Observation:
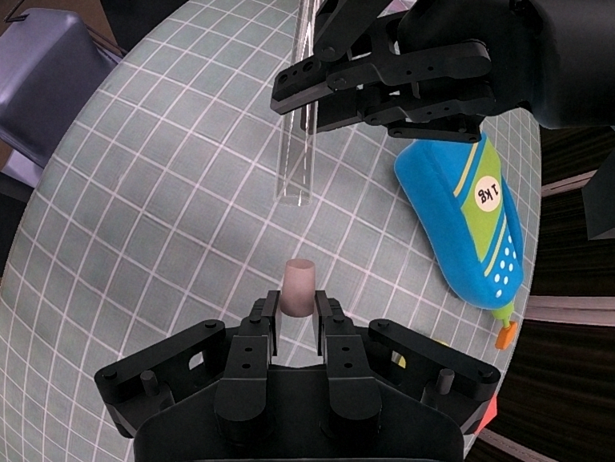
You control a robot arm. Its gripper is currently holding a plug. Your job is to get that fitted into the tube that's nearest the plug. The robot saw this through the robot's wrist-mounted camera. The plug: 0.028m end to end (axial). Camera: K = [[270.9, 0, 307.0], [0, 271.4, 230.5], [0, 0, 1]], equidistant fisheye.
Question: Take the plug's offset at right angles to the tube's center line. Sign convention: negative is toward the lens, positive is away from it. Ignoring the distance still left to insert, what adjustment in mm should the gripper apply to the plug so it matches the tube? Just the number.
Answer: -11.4

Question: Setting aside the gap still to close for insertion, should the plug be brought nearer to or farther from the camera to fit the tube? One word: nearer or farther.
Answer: nearer

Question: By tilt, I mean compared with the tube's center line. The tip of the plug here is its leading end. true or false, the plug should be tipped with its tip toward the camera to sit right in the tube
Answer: false

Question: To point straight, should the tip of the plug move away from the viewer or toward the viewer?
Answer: away

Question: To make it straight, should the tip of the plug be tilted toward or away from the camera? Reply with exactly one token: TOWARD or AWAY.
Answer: AWAY

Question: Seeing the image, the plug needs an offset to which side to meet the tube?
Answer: The left

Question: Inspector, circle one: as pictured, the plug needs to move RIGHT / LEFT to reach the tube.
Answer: Left
